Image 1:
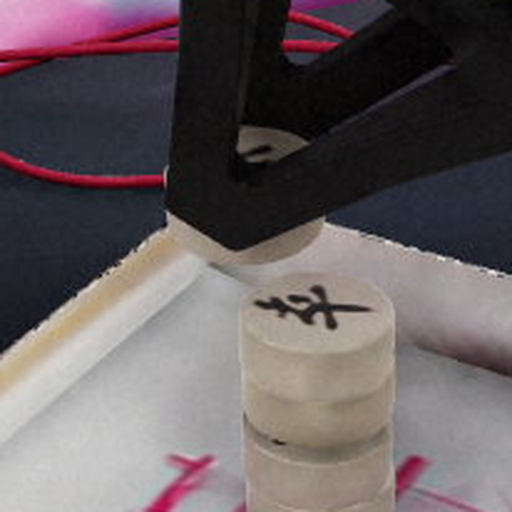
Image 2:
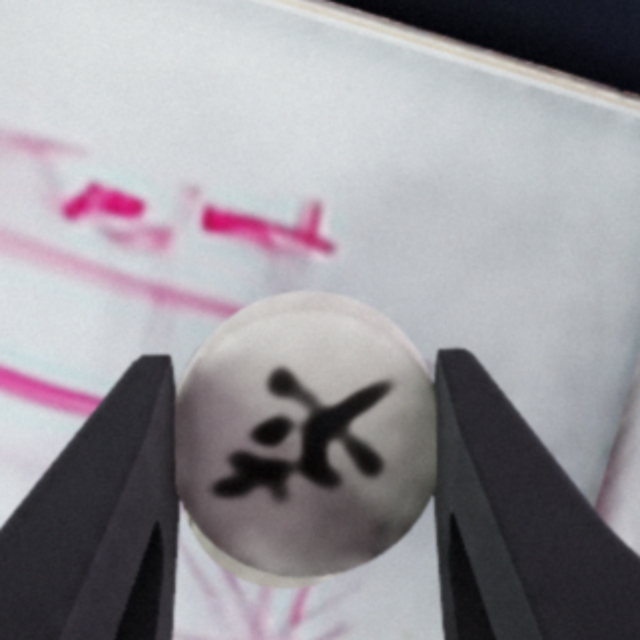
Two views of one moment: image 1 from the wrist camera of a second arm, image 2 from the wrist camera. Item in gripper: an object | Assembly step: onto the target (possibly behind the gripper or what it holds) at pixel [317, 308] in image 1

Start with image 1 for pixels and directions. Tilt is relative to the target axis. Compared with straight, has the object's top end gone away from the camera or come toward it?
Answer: Toward

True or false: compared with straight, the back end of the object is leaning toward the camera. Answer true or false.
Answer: true

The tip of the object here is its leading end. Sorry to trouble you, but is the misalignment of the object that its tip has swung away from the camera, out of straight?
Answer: Yes

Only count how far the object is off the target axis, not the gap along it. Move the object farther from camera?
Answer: No

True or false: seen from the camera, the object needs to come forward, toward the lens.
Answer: True

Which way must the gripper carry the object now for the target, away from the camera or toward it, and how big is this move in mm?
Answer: Toward the camera, 2.7 mm.

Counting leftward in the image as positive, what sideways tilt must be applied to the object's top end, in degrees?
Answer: -2°

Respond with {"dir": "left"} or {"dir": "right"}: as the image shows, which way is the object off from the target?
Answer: {"dir": "left"}
